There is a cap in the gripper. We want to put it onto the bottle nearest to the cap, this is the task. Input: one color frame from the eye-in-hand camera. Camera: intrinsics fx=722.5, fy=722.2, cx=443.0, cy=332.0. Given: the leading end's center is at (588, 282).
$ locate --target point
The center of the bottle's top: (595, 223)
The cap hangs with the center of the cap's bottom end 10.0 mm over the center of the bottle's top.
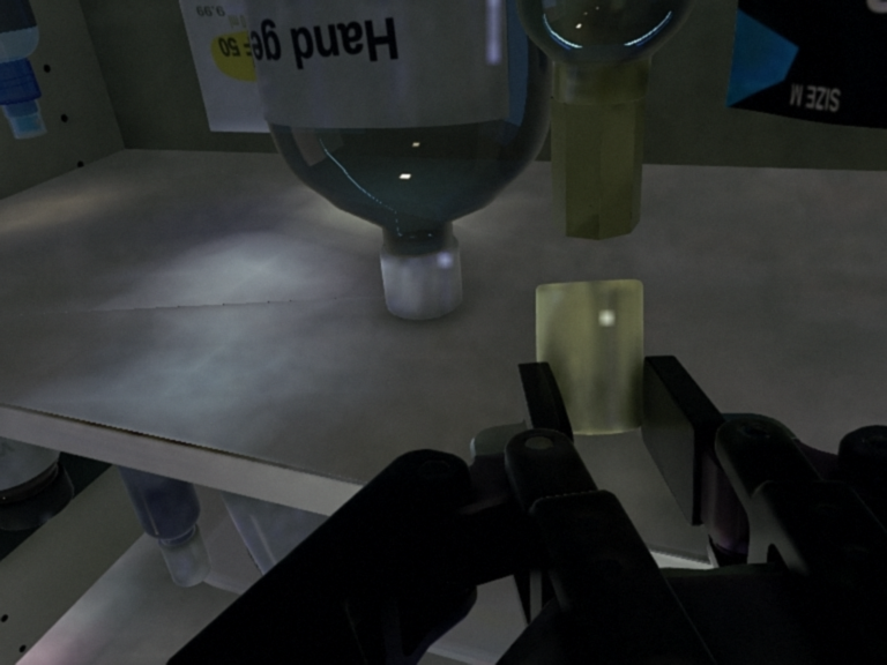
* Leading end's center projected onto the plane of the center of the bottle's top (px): (588, 242)
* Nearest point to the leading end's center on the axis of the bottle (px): (595, 261)
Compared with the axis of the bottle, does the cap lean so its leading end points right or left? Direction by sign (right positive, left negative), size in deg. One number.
-3
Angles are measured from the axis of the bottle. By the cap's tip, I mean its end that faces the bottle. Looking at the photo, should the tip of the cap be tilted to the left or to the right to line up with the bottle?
To the right.
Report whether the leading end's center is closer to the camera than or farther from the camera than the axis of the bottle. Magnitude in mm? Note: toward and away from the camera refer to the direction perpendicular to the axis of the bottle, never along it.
Closer, 11.9 mm
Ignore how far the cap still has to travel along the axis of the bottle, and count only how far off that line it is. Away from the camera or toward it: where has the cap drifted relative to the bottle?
Toward it
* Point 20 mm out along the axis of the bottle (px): (594, 296)
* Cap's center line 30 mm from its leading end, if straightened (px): (587, 386)
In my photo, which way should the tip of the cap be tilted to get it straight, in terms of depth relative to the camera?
Toward the camera
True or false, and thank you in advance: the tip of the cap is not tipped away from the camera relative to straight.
False
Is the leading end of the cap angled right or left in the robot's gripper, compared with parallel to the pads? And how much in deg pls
Right, 1°
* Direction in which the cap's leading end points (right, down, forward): [-0.05, -1.00, -0.04]
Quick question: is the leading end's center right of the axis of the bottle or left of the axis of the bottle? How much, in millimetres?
Left, 1.6 mm
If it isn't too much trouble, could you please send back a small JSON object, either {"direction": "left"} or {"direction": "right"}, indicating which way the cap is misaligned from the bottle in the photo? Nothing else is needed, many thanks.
{"direction": "left"}
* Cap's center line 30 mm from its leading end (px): (592, 407)
